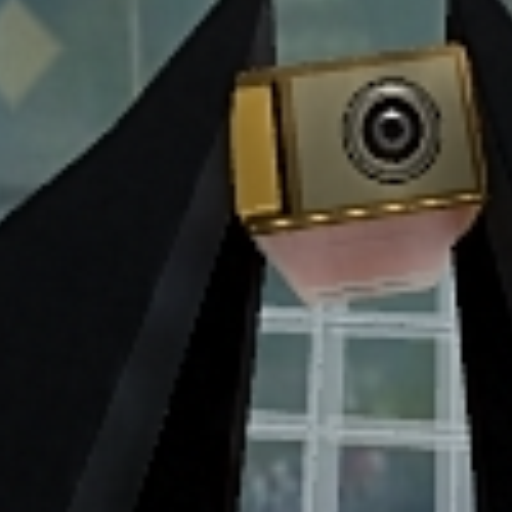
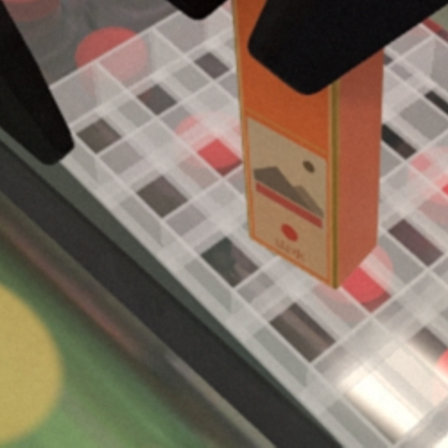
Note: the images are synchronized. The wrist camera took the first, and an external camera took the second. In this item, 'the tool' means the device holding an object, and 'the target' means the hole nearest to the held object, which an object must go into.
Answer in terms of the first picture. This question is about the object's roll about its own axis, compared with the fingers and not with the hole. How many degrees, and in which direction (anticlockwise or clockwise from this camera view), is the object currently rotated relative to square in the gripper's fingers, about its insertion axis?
8°, anticlockwise

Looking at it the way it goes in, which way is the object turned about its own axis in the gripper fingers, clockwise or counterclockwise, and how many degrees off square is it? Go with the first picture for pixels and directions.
8° counterclockwise

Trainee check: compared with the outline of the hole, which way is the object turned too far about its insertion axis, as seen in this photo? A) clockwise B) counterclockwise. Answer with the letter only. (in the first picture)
B

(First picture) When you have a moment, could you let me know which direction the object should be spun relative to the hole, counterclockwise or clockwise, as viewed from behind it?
Clockwise

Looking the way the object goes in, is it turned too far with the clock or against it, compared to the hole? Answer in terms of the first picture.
Against it

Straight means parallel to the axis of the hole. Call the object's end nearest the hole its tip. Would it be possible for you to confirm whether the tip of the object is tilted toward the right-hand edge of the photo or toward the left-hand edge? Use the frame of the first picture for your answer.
It is tilted toward the left-hand edge.

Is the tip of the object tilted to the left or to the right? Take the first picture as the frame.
The tip is tilted to the left.

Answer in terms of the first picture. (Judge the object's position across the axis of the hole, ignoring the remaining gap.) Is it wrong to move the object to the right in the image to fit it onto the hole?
No
